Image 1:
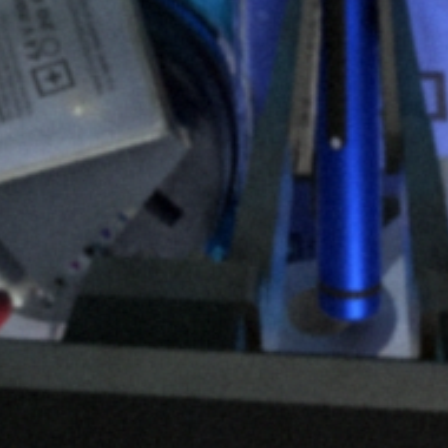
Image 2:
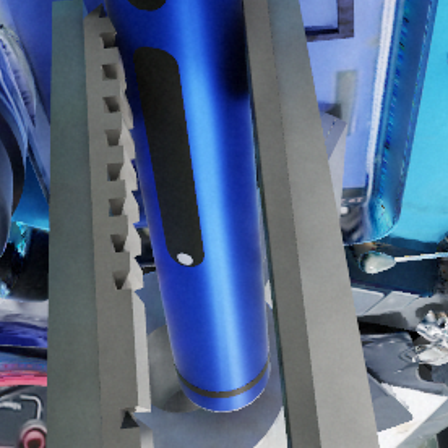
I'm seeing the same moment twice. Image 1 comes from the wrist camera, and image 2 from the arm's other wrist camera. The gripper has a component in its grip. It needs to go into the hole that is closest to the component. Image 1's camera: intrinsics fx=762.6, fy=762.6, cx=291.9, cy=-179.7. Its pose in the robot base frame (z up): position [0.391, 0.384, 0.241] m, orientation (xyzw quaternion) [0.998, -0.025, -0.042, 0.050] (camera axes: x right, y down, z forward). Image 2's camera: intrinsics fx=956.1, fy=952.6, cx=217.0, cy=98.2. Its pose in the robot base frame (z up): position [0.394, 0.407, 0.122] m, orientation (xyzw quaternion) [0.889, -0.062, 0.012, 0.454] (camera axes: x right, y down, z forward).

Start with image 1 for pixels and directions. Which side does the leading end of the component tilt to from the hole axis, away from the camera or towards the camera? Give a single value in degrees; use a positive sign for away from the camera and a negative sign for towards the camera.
-13

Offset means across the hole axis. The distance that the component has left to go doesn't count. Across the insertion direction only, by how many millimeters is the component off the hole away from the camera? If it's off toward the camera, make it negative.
-4 mm

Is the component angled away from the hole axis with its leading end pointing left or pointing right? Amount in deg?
left, 1°
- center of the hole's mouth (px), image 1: (319,311)
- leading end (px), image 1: (349,308)
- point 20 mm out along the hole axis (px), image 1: (318,238)
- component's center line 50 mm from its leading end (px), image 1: (347,102)
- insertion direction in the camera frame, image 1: [0.02, 0.99, 0.10]
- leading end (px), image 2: (224,374)
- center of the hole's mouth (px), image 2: (181,365)
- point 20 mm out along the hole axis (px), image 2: (169,322)
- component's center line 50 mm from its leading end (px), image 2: (198,177)
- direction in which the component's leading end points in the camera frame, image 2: [0.08, 0.75, 0.66]
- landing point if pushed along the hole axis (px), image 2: (225,382)
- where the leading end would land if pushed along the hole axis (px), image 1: (349,323)

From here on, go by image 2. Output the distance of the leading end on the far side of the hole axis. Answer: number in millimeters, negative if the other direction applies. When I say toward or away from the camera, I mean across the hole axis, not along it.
-5

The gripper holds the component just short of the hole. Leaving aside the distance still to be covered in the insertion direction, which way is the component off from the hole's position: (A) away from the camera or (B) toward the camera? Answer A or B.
B

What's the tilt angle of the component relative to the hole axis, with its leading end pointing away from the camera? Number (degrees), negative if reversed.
-13

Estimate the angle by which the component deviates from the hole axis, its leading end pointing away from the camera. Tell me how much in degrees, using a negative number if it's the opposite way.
-13
